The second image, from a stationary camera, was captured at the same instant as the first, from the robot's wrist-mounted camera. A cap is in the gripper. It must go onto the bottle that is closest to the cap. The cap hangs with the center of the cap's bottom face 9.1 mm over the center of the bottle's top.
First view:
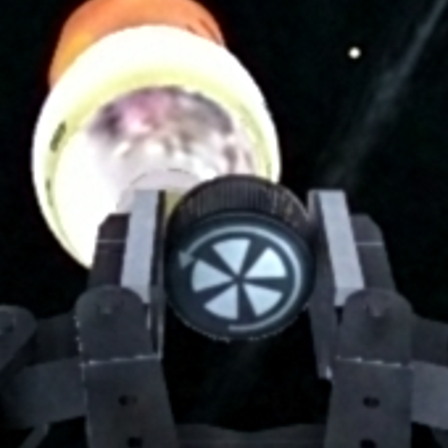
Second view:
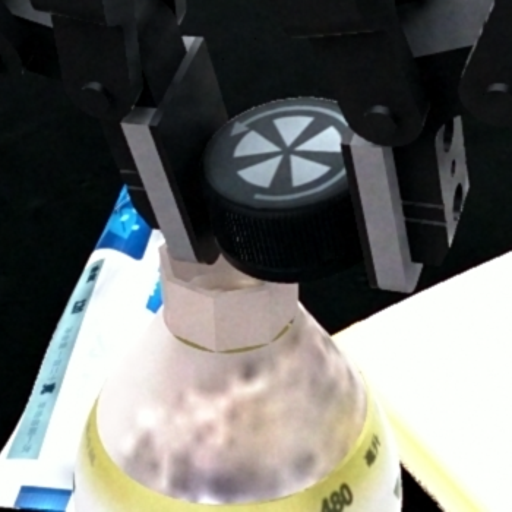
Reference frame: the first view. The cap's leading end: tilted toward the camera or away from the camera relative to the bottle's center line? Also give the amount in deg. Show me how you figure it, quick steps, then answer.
Leading end at (237, 239)
10 mm back along its center line: (238, 263)
If it were straight, that would be at (243, 256)
The difference has a component of 6.0 px away from the camera
At about 4.51 px/mm, that's 6.0 / 4.51 = 1.3 mm
Its back end leans asin(1.3 / 10) = 7° that way, so its leading end points toward the camera
=> Toward, 7 degrees
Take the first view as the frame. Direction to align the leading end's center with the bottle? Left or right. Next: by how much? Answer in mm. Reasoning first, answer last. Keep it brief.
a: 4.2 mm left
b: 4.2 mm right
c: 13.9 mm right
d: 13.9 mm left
Leading end at (237, 239), bottle at (171, 238)
Gap along the axis ≈ 9.1 mm
Pushed straight on, it lands at (232, 226)
Its miss has a component of 62.6 px right
Scale that way ≈ 4.5 px/mm
Offset = 62.6 / 4.5 = 13.9 mm
=> d
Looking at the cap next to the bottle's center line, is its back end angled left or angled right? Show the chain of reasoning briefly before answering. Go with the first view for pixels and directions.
Leading end at (237, 239)
10 mm back along its center line: (238, 263)
If it were straight, that would be at (243, 256)
The difference has a component of 7.0 px left
At about 4.88 px/mm, that's 7.0 / 4.88 = 1.4 mm
Its back end leans asin(1.4 / 10) = 8° that way, so its leading end points right
=> Left
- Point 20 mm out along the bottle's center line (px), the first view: (177, 272)
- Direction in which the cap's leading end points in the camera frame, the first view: [0.01, -0.54, 0.84]
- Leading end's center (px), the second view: (302, 219)
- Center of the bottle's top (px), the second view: (227, 253)
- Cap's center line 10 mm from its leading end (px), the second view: (293, 177)
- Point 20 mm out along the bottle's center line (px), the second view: (223, 162)
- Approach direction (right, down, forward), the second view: [0.04, 0.84, 0.55]
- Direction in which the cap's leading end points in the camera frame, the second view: [0.20, 0.75, 0.63]
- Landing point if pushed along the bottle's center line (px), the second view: (302, 260)
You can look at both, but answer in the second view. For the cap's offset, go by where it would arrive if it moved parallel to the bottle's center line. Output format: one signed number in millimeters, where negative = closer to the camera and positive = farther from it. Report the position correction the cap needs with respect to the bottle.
2.6
